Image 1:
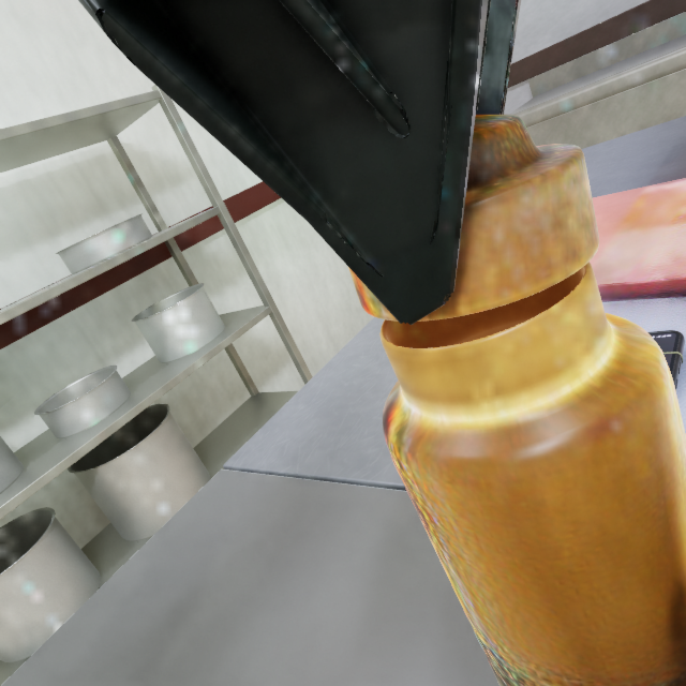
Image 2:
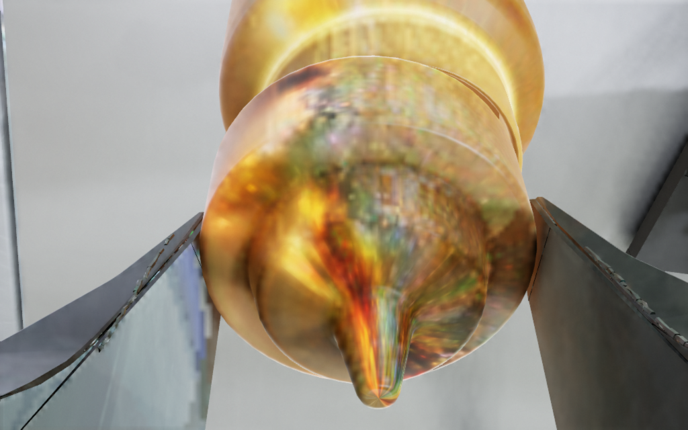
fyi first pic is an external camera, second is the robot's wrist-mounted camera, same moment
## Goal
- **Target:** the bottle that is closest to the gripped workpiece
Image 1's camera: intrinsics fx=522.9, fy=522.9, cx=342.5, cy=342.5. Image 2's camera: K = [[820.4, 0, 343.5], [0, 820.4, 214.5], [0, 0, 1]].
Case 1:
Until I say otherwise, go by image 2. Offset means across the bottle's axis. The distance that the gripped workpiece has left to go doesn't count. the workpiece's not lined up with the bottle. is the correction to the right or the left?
to the right
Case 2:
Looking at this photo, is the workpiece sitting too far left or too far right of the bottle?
It's sitting too far left.
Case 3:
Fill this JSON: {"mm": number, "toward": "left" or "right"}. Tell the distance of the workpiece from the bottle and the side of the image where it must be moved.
{"mm": 5, "toward": "right"}
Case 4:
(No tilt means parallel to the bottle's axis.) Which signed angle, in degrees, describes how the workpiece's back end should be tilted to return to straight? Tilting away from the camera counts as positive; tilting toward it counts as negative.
+5°
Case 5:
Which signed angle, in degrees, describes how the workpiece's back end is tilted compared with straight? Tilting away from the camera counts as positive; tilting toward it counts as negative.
-5°
